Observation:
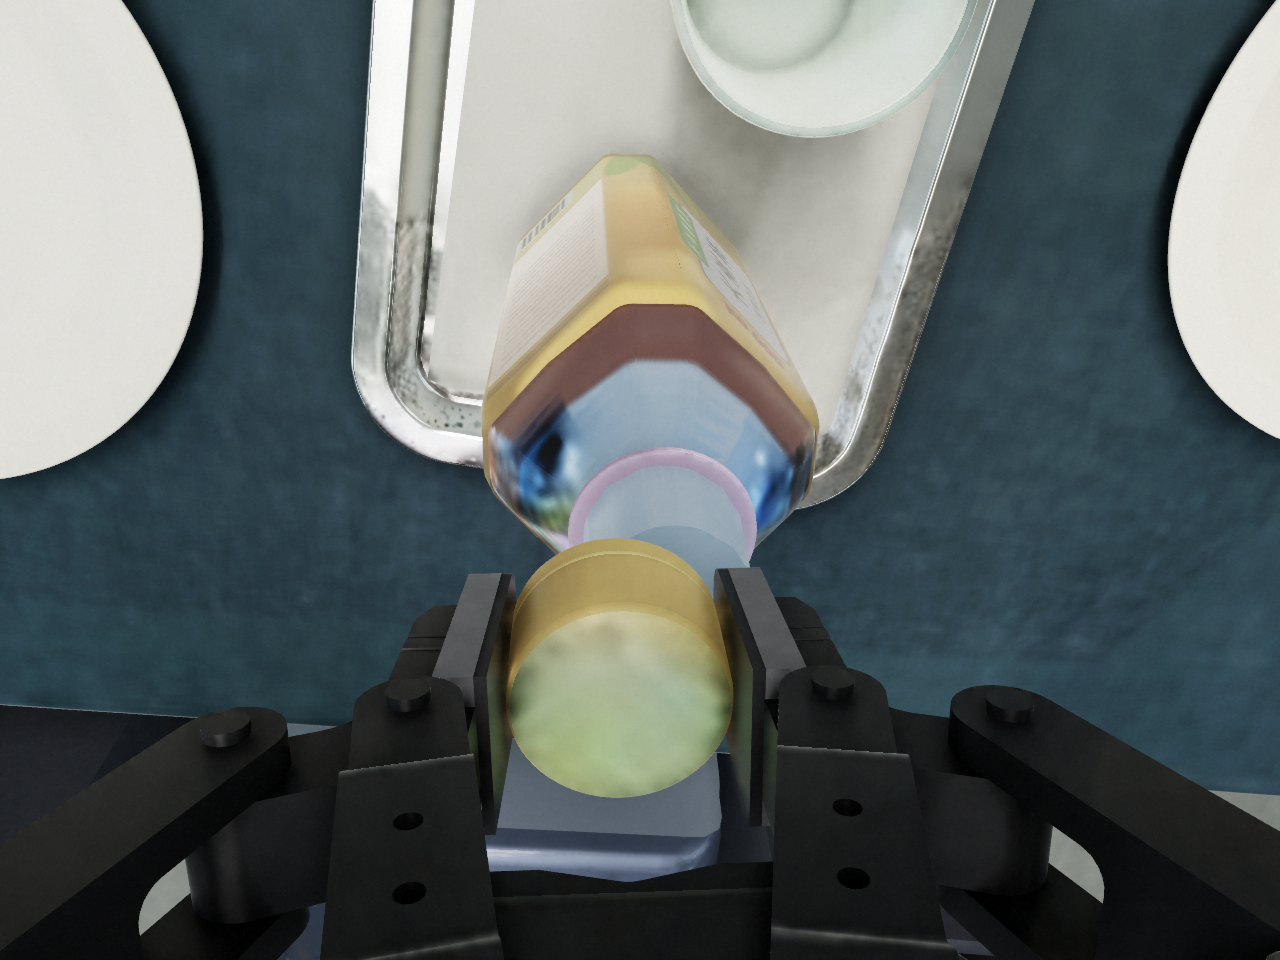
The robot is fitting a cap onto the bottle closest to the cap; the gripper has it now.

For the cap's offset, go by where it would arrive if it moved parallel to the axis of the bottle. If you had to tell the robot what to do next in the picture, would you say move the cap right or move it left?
I'd say move it right.

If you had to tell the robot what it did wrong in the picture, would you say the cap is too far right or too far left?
I'd say it's too far left.

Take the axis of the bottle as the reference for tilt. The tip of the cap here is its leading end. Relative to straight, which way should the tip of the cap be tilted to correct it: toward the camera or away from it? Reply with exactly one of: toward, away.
toward

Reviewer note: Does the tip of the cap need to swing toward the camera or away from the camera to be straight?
The tip needs to swing 5° toward the camera.

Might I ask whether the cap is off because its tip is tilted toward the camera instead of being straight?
No
